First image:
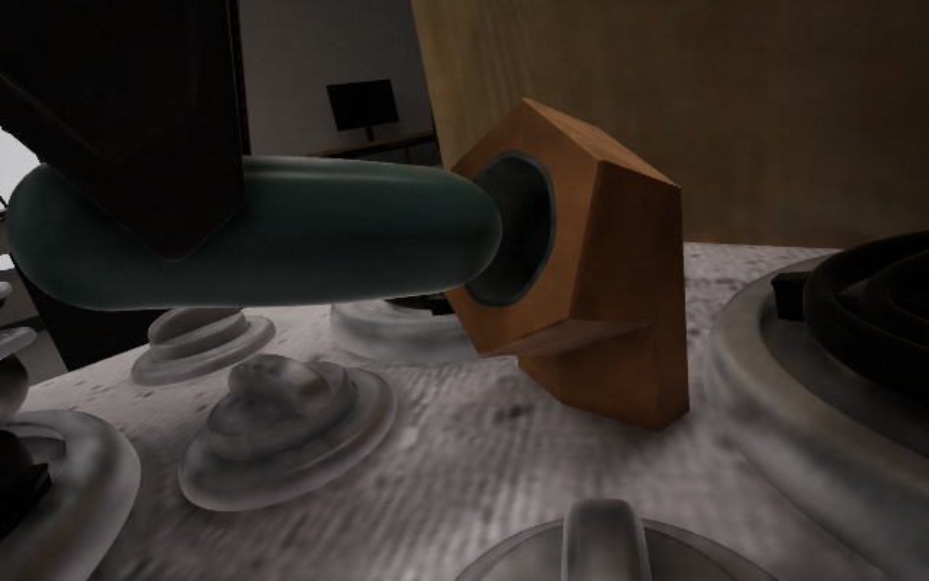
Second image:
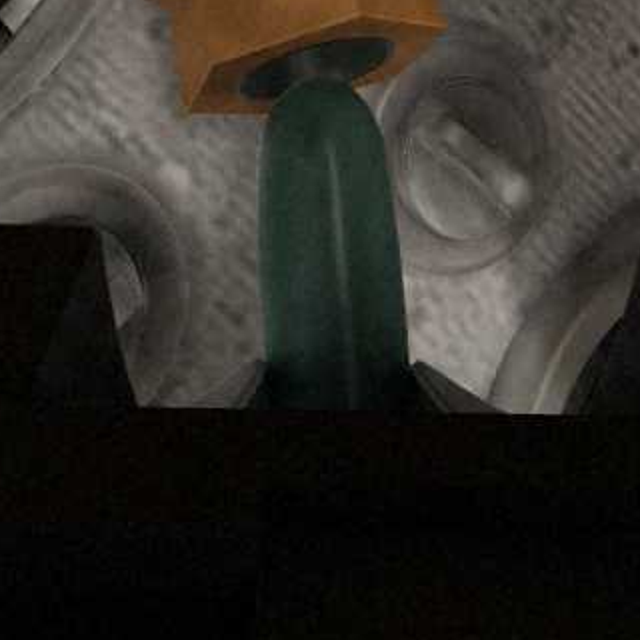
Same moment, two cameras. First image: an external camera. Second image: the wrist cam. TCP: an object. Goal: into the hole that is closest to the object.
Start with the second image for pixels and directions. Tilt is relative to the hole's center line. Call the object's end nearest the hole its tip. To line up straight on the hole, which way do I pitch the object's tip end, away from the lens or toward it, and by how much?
Away from the lens, 6°
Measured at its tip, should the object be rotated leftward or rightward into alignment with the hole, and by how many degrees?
Leftward, 10°
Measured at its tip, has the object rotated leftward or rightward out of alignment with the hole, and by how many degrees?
Rightward, 10°
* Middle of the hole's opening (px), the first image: (499, 229)
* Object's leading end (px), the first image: (495, 230)
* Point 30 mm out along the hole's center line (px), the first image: (355, 201)
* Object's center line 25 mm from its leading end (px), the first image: (370, 230)
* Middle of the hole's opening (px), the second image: (315, 71)
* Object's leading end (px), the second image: (316, 76)
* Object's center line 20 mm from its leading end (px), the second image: (325, 196)
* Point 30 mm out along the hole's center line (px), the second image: (360, 248)
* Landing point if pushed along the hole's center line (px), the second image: (315, 71)
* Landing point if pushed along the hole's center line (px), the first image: (499, 230)
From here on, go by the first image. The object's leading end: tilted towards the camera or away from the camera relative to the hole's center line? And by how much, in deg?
7° towards
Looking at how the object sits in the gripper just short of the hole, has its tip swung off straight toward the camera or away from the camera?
Its tip has swung 7° toward the camera.
